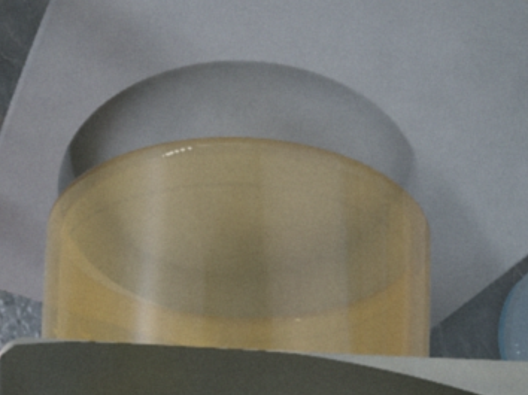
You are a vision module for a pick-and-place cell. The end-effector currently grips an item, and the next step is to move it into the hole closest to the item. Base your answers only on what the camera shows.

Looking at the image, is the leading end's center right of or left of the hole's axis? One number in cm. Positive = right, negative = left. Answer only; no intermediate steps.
0.0
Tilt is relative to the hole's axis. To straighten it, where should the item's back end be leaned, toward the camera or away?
It should be leaned toward the camera.
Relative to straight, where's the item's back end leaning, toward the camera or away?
It's leaning away from the camera.
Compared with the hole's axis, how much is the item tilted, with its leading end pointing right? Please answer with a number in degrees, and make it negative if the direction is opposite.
0
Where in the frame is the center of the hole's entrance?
(240, 213)
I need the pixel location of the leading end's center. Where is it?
(238, 248)
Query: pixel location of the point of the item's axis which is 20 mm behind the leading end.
(235, 332)
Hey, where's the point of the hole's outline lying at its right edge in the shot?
(419, 219)
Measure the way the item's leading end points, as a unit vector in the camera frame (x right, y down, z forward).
[0.03, -0.93, 0.38]
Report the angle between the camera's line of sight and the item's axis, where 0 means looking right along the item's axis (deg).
62°
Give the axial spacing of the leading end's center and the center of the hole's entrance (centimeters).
1.1 cm
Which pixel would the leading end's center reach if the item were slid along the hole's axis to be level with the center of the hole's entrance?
(239, 212)
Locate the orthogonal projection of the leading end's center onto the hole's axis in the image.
(239, 249)
